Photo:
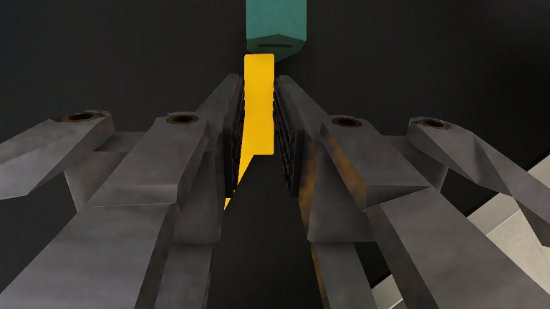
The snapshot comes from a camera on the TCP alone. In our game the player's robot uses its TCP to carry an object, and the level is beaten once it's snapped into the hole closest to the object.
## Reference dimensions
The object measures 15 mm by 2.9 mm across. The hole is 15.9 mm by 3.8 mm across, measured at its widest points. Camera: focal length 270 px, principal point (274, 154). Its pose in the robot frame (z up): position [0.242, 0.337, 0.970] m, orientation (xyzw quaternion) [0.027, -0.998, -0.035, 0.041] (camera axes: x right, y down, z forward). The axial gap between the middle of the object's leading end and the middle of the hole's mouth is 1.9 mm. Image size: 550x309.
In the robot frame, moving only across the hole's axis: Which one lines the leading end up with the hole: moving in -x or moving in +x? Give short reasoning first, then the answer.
Move right ≈ 7.9 mm, along [-1.00, -0.06, 0.05]
Move away from the camera ≈ -7.3 mm, along [-0.05, 0.00, -1.00]
x: 7.9 × -1.0 + -7.3 × -0.05 = -7.5 mm
=> -x
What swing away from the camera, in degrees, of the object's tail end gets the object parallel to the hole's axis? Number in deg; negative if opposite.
8
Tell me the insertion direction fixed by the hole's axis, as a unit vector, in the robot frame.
[0.06, -1.00, 0.00]
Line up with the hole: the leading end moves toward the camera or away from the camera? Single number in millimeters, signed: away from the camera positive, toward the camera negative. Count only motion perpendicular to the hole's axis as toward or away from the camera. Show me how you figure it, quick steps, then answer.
Leading end at (259, 54), hole at (275, 45)
Gap along the axis ≈ 1.9 mm
Pushed straight in, it lands at (259, 50)
Its miss has a component of 4.7 px away from the camera
Scale that way ≈ 0.65 px/mm
Offset = 4.7 / 0.65 = 7.2 mm
=> -7.2
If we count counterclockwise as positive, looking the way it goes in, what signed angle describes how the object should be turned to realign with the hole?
-9°
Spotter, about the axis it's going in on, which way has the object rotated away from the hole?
Counterclockwise
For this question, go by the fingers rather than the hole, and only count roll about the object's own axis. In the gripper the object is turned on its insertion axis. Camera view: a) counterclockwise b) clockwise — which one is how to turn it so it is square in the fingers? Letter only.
b
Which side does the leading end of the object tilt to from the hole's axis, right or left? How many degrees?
Right, 1 degree
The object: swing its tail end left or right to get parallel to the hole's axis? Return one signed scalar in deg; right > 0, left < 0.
1
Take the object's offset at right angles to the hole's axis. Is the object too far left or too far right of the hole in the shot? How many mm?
Left, 7.9 mm
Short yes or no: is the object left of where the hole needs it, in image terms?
Yes
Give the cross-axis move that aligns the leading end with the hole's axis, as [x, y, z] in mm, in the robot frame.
[-7.5, -0.4, 7.7]
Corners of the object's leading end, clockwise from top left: (244, 53), (273, 52), (274, 55), (245, 56)
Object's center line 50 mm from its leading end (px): (258, 152)
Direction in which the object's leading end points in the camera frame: [0.00, -1.00, 0.06]
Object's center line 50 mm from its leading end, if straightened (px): (259, 152)
